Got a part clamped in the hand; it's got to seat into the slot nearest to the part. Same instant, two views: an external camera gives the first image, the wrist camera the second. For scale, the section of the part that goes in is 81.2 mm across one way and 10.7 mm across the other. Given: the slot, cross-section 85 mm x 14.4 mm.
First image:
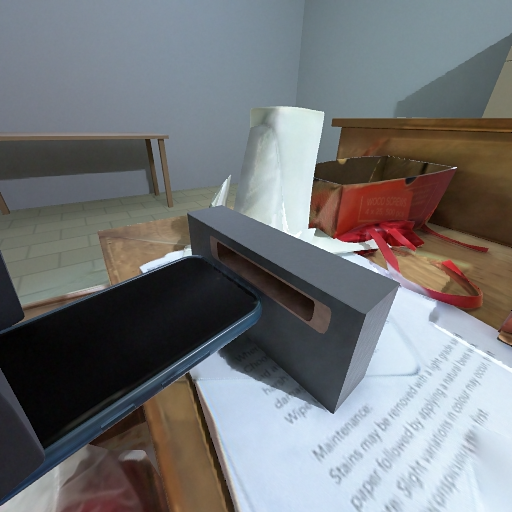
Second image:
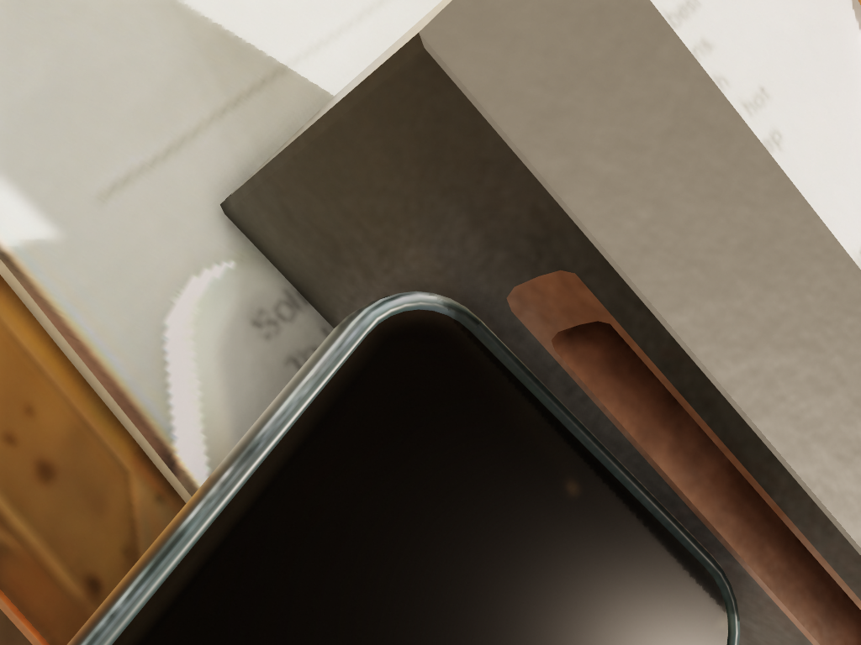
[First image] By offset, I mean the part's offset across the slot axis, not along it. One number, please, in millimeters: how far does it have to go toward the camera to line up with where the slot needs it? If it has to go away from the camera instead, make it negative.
+27 mm
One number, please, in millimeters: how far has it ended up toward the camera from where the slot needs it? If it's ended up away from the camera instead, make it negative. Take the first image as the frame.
-27 mm
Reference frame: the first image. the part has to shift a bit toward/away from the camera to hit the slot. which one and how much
toward, 27 mm
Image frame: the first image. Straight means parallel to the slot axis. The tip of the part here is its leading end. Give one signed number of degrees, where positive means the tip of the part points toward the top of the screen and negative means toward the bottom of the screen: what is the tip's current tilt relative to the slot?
4
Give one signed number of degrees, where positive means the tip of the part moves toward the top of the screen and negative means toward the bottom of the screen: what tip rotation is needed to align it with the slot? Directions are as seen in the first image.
-4
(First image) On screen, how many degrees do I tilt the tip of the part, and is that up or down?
4°, down
